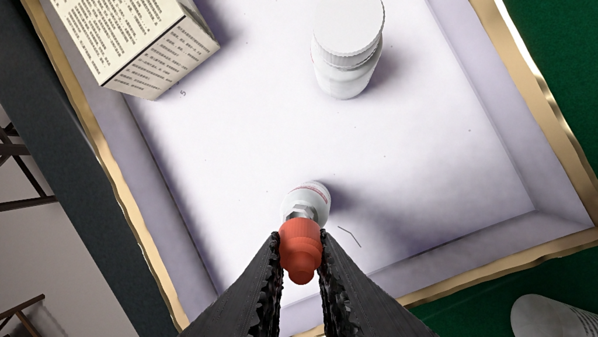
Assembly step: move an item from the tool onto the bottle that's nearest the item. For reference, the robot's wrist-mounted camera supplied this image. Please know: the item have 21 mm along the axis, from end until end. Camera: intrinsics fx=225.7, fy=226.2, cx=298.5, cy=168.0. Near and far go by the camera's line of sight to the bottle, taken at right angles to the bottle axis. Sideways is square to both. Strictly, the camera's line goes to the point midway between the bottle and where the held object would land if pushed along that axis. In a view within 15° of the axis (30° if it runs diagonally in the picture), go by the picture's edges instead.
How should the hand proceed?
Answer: Tilt the item's tail end 17 degrees left and 14 degrees closer to the camera, pivoting on its leading end. Shift the item 3.6 mm left and 0.9 mm closer to the camera. Then guide it straight on.
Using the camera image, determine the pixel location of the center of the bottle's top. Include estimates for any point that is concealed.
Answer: [296, 223]
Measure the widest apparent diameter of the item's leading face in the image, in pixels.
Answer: 45
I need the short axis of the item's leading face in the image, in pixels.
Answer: 36
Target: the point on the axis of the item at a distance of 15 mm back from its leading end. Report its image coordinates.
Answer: [300, 263]
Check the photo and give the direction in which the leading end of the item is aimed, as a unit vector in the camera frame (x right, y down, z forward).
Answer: [-0.02, -0.40, 0.92]
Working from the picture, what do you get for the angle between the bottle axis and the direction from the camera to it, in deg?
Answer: 20
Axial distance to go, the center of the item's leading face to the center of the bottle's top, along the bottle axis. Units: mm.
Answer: 8.8 mm
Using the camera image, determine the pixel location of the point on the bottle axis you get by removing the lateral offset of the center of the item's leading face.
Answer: [293, 229]
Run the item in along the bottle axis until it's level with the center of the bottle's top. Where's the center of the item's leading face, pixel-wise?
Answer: [302, 228]
